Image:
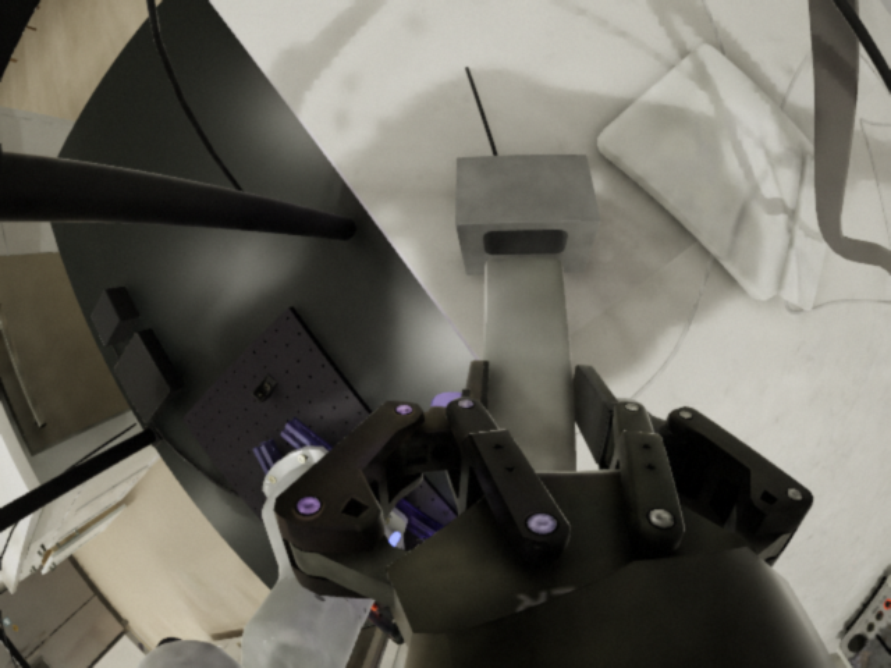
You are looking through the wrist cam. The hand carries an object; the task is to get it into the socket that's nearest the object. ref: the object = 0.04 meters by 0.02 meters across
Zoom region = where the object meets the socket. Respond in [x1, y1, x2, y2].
[310, 200, 690, 580]
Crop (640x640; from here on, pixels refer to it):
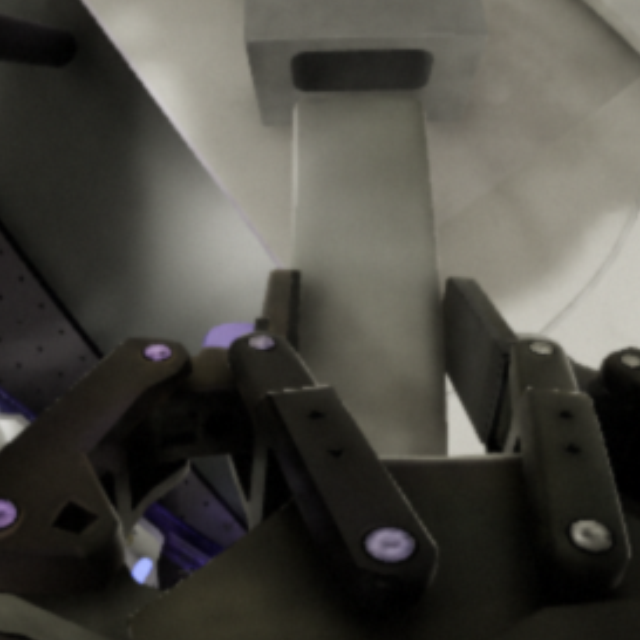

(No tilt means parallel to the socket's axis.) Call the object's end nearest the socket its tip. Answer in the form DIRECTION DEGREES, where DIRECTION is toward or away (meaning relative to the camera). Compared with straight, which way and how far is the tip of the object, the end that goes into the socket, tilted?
away 6

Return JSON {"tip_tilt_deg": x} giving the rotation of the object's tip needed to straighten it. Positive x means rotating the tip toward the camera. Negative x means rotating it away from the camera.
{"tip_tilt_deg": 6}

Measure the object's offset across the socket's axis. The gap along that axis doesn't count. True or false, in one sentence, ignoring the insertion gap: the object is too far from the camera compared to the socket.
True, it is too far from the camera.

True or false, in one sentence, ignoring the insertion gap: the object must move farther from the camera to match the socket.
False, it must not move farther from the camera.

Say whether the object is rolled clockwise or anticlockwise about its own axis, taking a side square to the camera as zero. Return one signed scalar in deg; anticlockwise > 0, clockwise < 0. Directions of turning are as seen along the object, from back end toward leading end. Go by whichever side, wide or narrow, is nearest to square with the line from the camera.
-3

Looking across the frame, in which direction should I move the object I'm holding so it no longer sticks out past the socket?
To the right.

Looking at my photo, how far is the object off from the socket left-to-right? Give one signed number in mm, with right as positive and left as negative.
-1.8 mm

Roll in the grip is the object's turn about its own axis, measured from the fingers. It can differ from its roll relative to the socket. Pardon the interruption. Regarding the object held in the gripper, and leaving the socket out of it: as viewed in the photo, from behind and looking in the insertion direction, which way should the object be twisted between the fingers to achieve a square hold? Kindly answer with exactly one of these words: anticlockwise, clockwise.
clockwise

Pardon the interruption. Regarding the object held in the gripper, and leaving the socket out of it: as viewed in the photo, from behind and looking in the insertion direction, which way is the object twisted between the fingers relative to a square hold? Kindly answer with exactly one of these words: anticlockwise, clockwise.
anticlockwise

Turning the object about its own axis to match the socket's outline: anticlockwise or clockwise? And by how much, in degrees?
0°
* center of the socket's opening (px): (361, 71)
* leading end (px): (358, 108)
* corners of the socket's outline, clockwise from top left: (289, 52), (435, 49), (426, 89), (293, 92)
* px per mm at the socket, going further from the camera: 1.7
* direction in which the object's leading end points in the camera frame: [0.06, -0.90, 0.43]
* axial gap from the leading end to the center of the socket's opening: 10.6 mm
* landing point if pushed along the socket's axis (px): (356, 79)
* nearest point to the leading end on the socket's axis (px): (363, 100)
